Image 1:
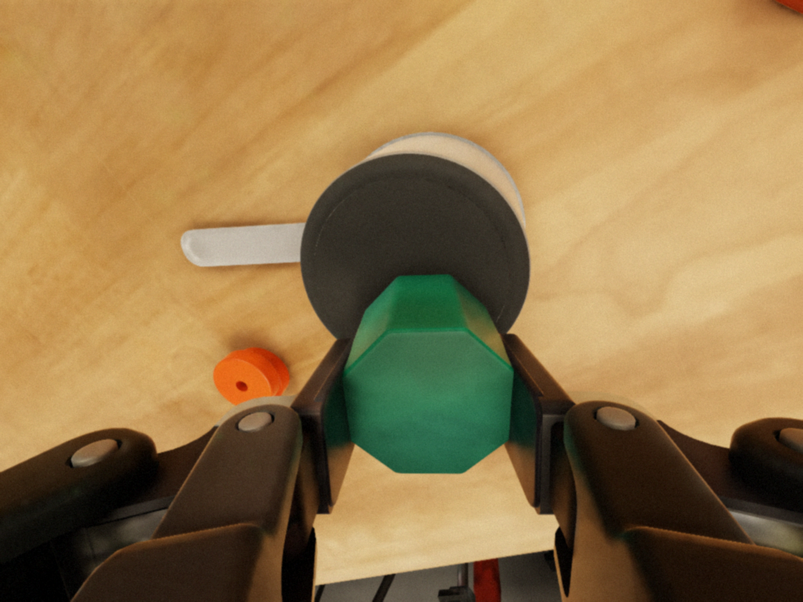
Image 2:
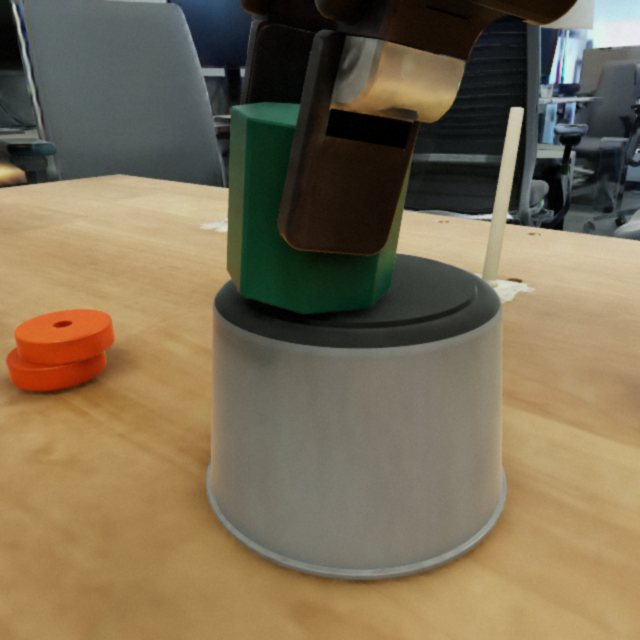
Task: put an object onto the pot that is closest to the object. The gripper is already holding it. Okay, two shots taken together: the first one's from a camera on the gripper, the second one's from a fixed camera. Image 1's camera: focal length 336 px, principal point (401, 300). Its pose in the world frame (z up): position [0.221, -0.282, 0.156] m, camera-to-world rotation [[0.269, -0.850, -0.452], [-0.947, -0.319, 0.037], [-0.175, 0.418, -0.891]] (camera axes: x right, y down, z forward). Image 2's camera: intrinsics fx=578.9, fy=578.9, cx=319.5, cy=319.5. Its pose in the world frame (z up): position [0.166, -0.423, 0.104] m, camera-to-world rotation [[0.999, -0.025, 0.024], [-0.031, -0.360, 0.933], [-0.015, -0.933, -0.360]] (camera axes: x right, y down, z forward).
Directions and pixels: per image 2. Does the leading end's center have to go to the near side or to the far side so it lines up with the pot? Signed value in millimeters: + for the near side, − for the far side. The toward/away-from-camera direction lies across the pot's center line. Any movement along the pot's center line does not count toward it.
-10.9
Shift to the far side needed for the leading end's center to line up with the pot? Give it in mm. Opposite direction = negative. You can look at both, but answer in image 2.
+10.9
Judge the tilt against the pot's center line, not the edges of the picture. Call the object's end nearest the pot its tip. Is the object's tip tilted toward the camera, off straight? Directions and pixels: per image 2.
No.
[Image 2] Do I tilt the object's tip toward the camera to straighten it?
Yes.
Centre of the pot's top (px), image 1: (406, 282)
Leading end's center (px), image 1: (424, 331)
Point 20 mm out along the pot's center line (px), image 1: (394, 310)
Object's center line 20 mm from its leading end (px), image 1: (426, 364)
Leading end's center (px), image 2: (308, 278)
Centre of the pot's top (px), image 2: (355, 280)
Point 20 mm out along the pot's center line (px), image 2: (356, 203)
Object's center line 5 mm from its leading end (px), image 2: (310, 259)
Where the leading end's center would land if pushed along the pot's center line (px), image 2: (308, 293)
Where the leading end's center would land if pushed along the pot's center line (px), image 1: (426, 325)
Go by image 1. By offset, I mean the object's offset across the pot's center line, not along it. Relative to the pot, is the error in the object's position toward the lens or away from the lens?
Away from the lens
